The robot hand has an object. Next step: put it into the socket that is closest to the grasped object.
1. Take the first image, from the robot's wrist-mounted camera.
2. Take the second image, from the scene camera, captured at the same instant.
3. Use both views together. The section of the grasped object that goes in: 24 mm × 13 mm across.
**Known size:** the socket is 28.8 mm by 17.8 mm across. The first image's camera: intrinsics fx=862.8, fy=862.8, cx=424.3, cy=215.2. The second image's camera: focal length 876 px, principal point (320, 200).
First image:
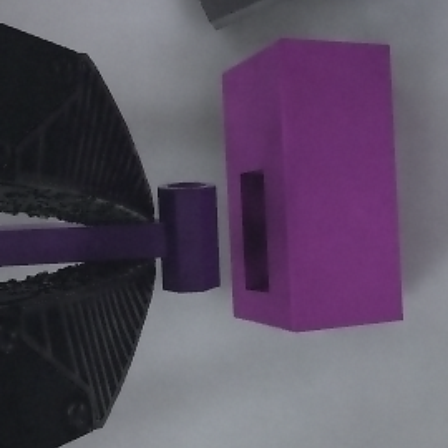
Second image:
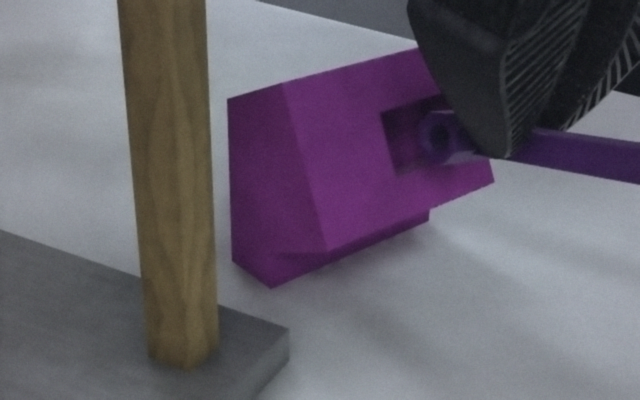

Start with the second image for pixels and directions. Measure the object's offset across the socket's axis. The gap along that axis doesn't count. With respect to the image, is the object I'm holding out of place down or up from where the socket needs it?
down
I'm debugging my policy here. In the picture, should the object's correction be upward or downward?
Upward
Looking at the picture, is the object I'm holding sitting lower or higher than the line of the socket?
lower
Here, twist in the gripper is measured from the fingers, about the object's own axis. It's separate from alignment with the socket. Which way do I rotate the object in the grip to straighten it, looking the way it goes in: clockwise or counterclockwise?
counterclockwise
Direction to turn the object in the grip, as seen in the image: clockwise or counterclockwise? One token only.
counterclockwise
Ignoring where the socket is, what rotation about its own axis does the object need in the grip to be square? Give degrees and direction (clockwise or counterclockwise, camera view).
11° counterclockwise
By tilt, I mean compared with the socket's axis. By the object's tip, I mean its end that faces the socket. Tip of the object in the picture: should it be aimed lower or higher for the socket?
lower
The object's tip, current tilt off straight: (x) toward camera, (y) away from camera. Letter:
x
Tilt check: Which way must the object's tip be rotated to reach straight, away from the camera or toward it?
The tip must be rotated 2° away from the camera.
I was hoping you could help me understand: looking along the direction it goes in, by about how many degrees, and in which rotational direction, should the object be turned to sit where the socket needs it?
10° counterclockwise
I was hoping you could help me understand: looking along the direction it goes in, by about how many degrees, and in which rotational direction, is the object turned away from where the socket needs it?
10° clockwise
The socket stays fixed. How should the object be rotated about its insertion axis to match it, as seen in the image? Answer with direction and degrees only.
counterclockwise 10 degrees
